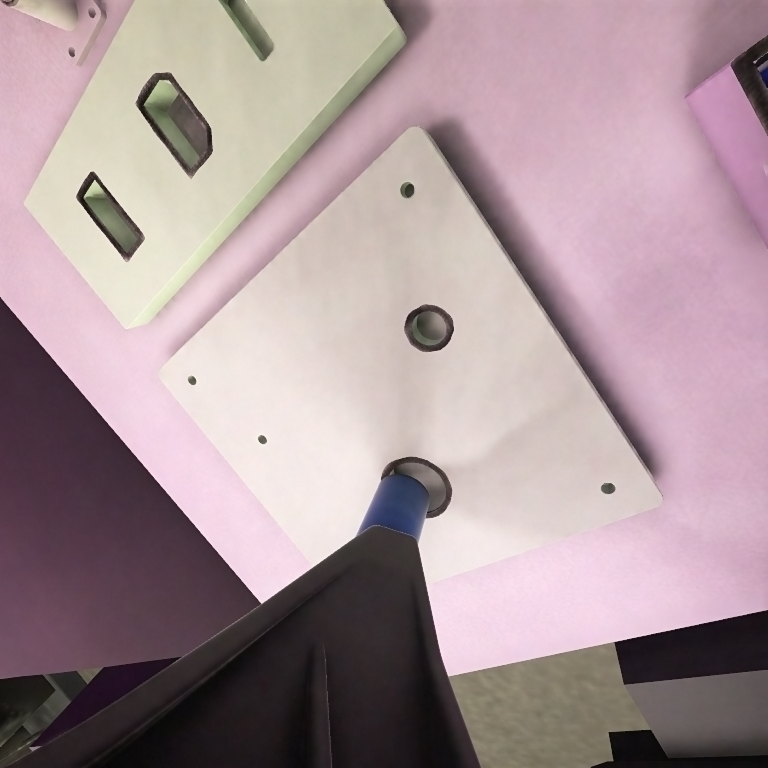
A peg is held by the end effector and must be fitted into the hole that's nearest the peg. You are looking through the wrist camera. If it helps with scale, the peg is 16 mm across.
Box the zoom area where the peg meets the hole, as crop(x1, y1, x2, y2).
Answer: crop(340, 410, 490, 560)
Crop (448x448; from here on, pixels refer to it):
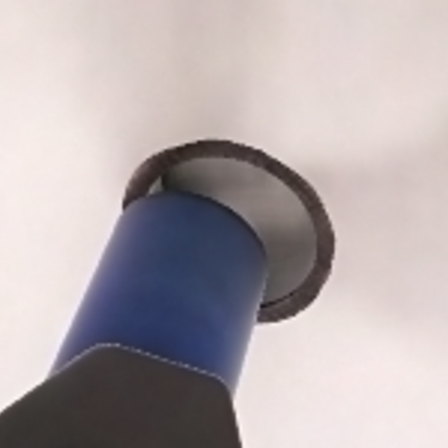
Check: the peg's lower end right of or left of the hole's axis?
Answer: Left
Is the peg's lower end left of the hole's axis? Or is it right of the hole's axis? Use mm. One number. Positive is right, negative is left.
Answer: -3
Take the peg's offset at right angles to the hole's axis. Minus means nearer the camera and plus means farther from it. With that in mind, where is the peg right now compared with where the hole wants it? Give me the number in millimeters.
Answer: +2 mm
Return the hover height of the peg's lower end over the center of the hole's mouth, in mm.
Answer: 3 mm
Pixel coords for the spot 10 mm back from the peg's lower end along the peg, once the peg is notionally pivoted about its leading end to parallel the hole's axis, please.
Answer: (163, 316)
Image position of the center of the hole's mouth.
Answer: (227, 235)
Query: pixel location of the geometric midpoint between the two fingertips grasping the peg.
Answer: (100, 423)
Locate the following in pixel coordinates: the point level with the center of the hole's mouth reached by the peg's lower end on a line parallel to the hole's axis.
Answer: (196, 236)
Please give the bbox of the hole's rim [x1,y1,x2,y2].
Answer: [141, 157, 316, 309]
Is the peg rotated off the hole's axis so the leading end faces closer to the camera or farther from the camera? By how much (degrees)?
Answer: Closer, 5°
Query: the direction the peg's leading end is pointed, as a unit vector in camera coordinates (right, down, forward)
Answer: [0.28, -0.43, 0.86]
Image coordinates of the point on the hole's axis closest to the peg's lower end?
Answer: (221, 250)
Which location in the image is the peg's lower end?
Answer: (190, 252)
